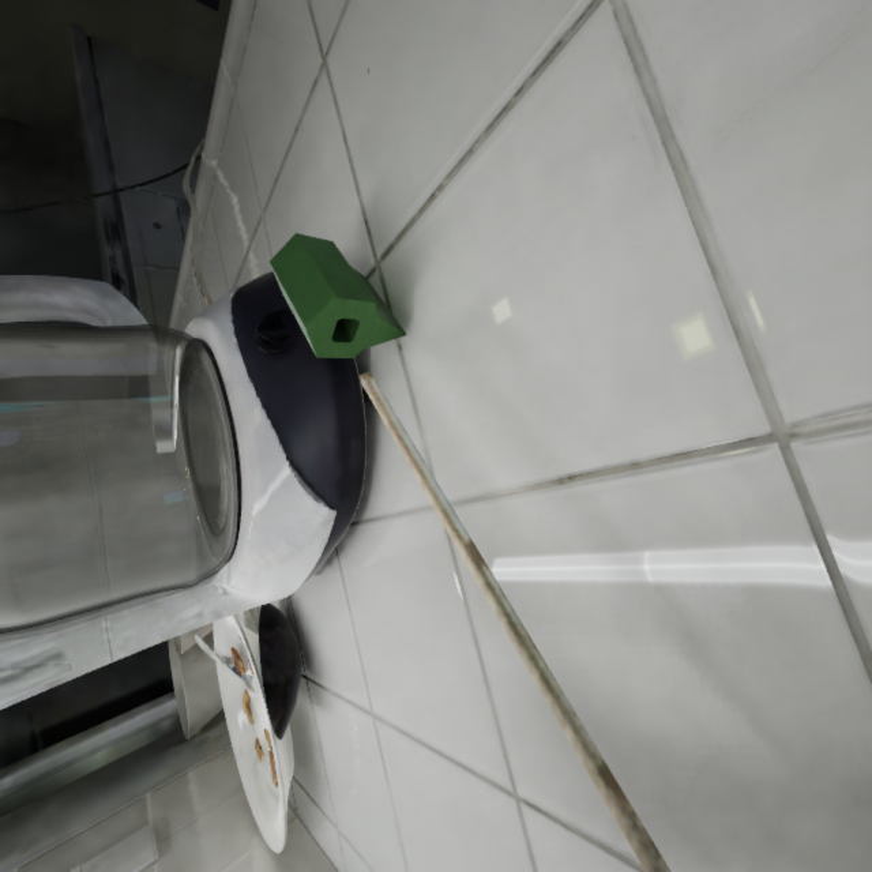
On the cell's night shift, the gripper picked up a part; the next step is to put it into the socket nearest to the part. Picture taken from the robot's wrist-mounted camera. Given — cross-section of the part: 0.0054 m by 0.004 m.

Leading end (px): [366, 378]
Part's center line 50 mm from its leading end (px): [436, 497]
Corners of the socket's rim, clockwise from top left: [338, 317], [361, 319], [352, 342], [330, 341]
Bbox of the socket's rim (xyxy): [330, 317, 361, 342]
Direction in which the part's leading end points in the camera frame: [-0.48, -0.75, 0.46]
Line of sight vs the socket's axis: 44°
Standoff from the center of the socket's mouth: 25.5 mm
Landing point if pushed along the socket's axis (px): [338, 331]
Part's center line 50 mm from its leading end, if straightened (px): [437, 497]

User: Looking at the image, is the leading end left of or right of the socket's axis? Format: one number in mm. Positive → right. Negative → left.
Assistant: -2.5

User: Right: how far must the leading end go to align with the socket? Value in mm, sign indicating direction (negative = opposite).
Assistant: 2.5

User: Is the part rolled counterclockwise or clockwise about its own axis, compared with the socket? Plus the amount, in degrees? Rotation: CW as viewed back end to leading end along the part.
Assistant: Hard to tell from this view: probably between 22° counterclockwise and 51° counterclockwise. A closer look or another angle would help.
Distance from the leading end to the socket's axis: 2.9 mm
